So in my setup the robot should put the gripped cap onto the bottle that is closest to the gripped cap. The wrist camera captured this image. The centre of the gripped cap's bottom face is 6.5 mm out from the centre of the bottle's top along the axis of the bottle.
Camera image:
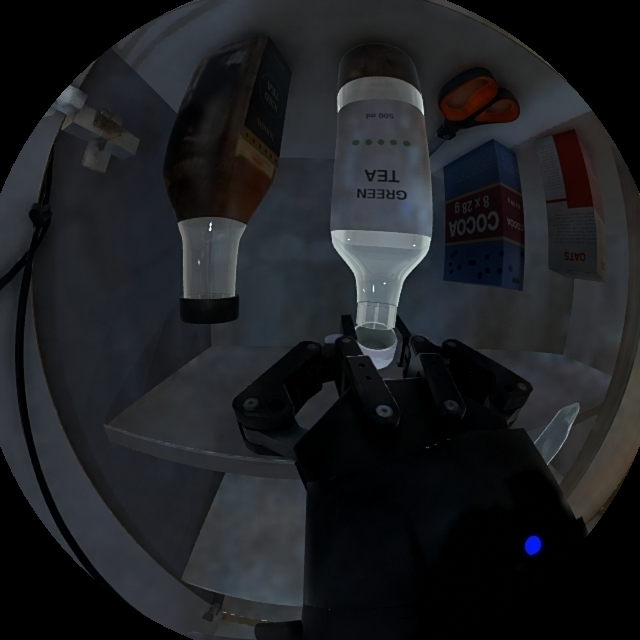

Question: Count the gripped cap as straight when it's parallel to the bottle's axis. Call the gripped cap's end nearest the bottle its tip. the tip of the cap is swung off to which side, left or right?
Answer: right
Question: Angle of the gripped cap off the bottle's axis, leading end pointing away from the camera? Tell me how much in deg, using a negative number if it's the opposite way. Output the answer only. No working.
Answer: -25.1
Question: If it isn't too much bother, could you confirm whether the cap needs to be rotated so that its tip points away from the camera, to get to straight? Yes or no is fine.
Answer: Yes
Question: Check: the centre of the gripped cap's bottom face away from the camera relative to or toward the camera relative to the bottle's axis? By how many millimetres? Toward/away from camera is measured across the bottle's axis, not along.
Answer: Hard to tell from this view: probably between 7.0 mm toward and 8.0 mm away. I'd look again from closer, or from another side.
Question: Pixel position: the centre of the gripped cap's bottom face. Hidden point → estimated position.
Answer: (375, 335)
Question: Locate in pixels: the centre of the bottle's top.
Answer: (375, 325)
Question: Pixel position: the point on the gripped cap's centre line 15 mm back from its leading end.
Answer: (372, 352)
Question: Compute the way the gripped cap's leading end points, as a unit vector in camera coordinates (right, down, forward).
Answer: [-0.01, -0.81, -0.58]
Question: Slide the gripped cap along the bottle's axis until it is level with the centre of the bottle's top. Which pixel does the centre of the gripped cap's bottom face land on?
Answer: (376, 325)
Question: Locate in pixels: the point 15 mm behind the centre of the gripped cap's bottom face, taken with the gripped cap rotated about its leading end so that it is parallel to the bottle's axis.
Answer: (372, 357)
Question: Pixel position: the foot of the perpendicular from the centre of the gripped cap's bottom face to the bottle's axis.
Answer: (374, 335)
